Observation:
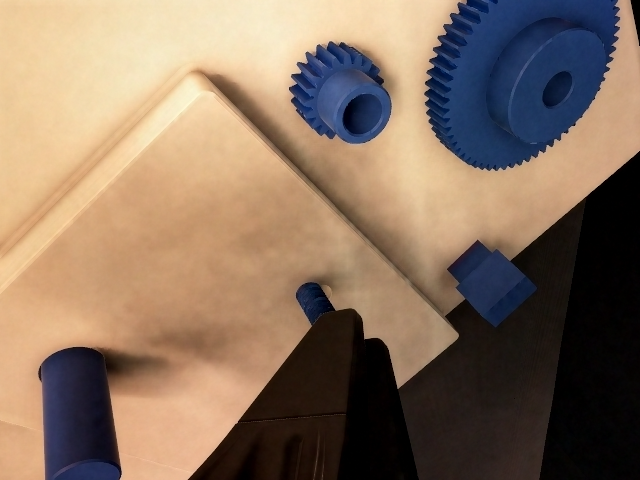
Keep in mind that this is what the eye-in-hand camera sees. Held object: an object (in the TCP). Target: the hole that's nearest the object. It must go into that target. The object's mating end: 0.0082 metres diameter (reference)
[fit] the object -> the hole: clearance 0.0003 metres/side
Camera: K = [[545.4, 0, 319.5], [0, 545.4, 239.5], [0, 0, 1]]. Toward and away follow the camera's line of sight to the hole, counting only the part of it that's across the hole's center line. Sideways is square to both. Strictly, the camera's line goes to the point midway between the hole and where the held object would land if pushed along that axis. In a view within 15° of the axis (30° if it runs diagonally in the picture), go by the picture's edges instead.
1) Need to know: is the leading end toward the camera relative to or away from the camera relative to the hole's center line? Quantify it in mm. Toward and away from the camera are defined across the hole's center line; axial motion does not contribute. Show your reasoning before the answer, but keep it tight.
Leading end at (308, 292), hole at (318, 296)
Gap along the axis ≈ 2.0 mm
Pushed straight in, it lands at (305, 288)
Its miss has a component of 13.6 px toward the camera
Scale that way ≈ 2.15 px/mm
Offset = 13.6 / 2.15 = 6.3 mm
Answer: Toward, 6.3 mm

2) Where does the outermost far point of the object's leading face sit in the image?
(313, 300)

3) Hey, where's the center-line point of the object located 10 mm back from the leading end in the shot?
(319, 311)

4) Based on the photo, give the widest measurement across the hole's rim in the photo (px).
29 px

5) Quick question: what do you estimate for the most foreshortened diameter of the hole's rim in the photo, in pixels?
19 px

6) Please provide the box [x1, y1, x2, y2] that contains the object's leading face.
[295, 281, 320, 303]

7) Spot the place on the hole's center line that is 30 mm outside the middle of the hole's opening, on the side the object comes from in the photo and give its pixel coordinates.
(361, 366)
